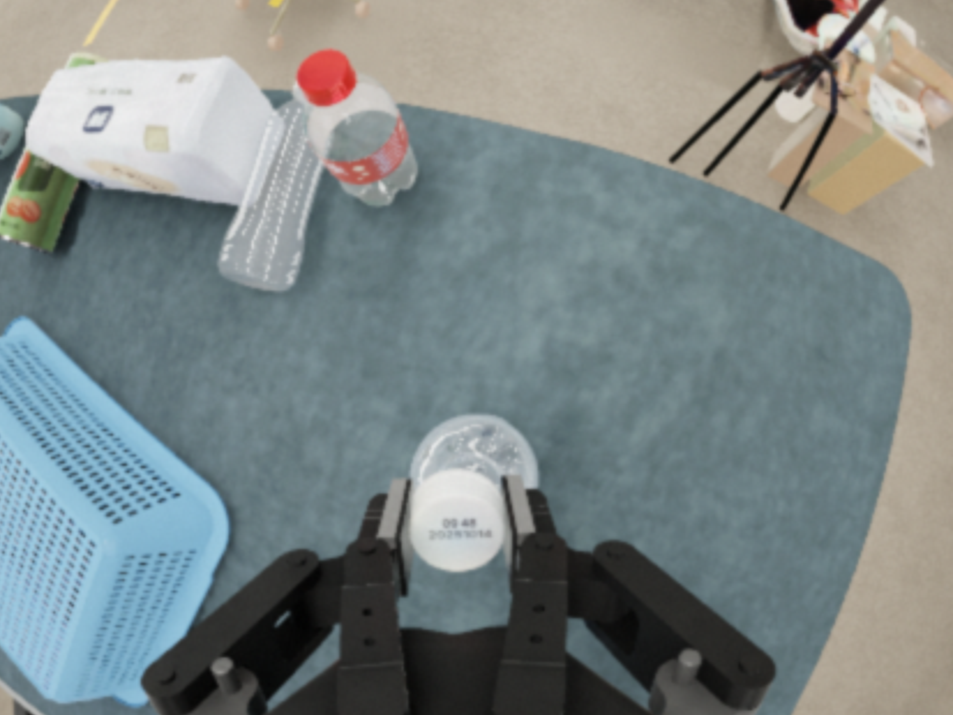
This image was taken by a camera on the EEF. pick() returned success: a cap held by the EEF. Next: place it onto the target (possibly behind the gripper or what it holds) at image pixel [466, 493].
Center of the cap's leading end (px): (457, 510)
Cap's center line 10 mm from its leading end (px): (457, 527)
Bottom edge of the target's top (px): (466, 525)
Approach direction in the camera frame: [0.12, 0.03, 0.99]
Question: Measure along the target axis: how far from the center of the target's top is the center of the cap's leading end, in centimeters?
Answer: Hard to tell when looking along the axis: about 2.9 to 5.1 cm. A look from the side would help.
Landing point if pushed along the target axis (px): (465, 494)
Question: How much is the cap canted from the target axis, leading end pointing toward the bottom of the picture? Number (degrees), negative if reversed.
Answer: -21
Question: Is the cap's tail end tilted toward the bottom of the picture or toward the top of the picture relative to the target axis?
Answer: Down
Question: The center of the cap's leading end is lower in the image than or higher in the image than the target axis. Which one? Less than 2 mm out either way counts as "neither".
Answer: neither
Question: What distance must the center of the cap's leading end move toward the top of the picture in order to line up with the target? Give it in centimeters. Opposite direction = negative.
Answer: 0.0
